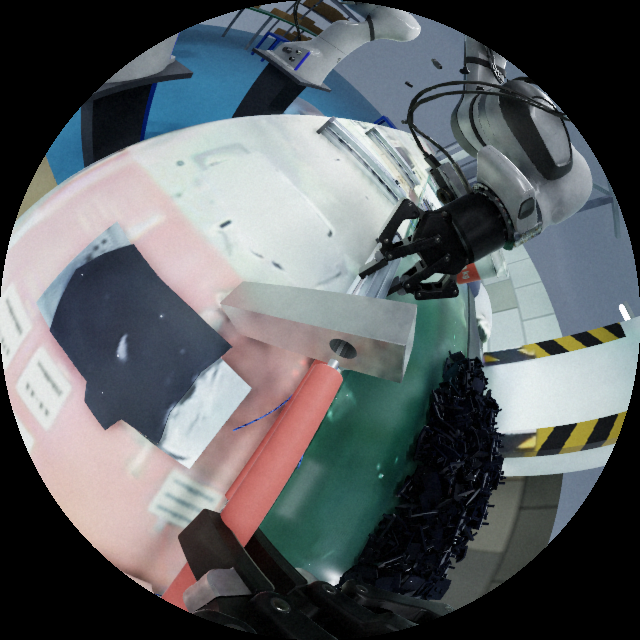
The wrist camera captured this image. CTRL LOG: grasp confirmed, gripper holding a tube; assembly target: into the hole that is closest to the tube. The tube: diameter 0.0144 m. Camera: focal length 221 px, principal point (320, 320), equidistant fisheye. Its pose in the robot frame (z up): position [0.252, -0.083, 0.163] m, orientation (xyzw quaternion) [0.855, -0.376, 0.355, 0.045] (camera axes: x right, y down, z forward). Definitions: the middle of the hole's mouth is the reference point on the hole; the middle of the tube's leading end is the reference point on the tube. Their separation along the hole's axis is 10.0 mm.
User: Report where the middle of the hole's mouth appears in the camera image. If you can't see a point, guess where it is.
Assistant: (342, 349)
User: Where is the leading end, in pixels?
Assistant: (334, 361)
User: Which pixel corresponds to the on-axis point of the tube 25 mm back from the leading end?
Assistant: (309, 407)
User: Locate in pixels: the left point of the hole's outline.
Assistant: (329, 341)
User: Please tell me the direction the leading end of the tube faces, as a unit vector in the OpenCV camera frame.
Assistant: [0.45, -0.68, 0.58]
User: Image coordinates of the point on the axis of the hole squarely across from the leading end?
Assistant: (334, 364)
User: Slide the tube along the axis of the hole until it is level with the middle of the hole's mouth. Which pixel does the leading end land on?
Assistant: (343, 345)
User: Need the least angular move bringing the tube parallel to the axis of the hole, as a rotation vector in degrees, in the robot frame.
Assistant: [0, -1, 0]
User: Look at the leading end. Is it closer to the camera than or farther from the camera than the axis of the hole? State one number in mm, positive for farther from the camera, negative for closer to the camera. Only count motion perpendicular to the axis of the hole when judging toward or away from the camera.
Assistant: -3
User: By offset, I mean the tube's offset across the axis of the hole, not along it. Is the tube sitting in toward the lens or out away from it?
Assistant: in
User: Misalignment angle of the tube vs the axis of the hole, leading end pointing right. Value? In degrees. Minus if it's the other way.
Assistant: -1
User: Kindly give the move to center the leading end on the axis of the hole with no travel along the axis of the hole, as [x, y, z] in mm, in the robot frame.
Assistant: [0.0, -2.2, -2.4]
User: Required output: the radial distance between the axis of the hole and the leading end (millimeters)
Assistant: 3
